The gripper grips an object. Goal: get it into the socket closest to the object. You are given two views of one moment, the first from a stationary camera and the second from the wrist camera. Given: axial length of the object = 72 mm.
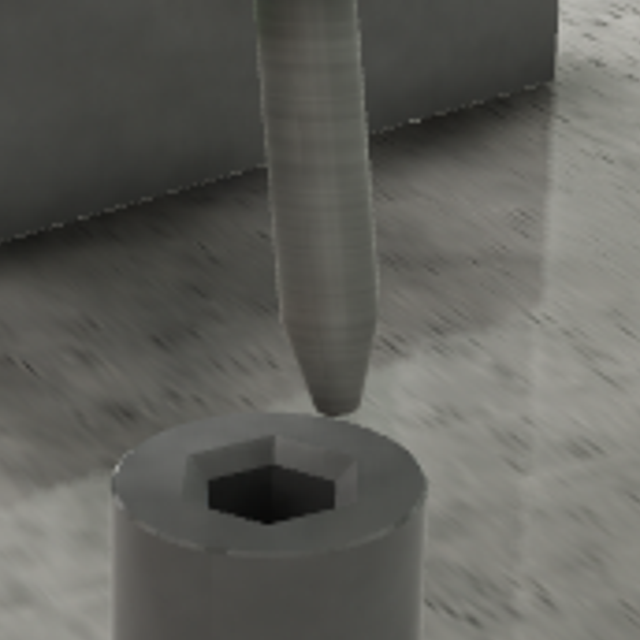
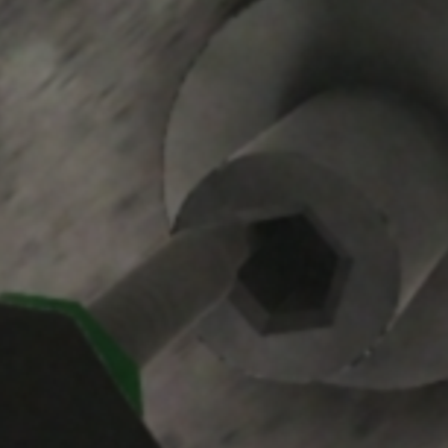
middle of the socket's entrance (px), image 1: x=270, y=479
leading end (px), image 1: x=338, y=412
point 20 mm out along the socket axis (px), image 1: x=275, y=215
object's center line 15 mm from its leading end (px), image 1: x=321, y=204
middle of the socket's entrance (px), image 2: x=282, y=269
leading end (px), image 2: x=233, y=236
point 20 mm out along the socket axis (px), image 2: x=219, y=332
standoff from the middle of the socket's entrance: 4.2 mm
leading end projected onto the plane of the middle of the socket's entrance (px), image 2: x=246, y=225
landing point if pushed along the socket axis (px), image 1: x=336, y=464
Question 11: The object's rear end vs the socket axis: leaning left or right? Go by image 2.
left
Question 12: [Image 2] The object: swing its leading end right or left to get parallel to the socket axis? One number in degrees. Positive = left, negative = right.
9.5
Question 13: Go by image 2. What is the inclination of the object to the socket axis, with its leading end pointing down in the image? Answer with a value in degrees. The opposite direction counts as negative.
-8.6
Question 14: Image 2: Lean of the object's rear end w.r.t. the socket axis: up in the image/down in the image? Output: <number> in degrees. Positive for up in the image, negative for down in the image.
-8.6
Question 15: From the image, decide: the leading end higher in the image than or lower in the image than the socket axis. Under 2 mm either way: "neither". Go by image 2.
higher
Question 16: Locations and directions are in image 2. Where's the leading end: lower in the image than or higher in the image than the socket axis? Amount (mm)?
3.9 mm higher
